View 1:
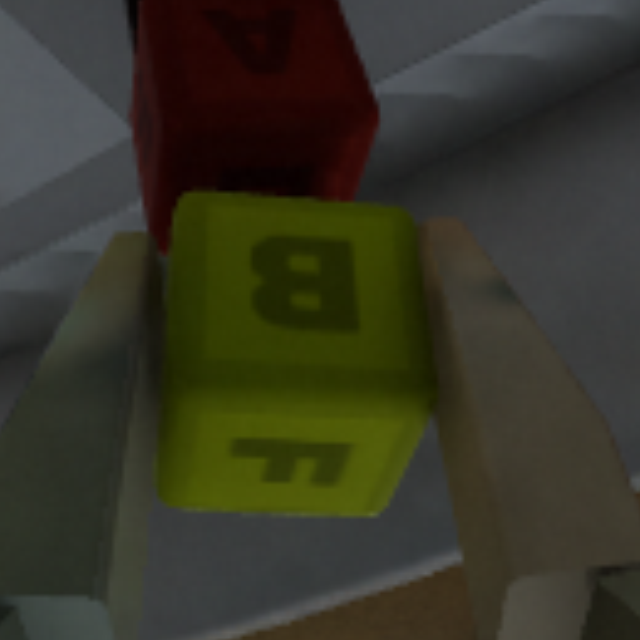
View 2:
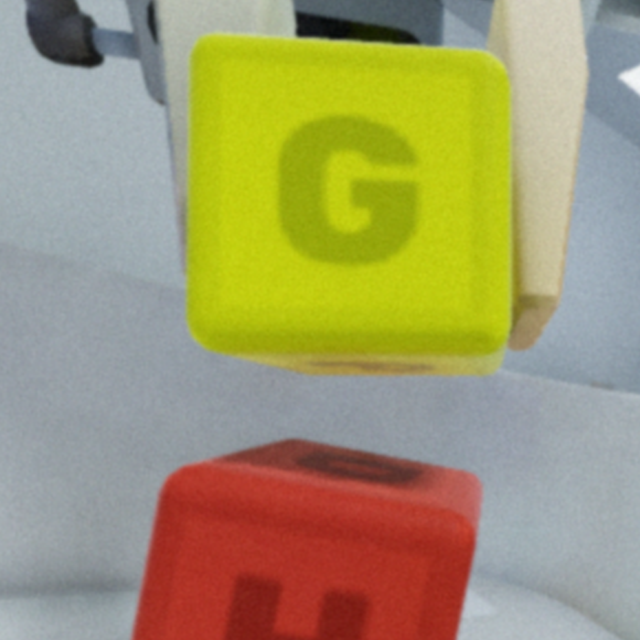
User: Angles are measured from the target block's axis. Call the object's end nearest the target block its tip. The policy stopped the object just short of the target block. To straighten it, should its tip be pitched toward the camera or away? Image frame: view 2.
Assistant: Its tip should be pitched away from the camera.
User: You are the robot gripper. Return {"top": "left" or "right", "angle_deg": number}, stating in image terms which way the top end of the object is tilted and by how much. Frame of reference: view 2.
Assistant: {"top": "left", "angle_deg": 11}
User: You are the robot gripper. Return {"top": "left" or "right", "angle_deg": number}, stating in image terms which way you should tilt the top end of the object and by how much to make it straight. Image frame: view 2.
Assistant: {"top": "right", "angle_deg": 11}
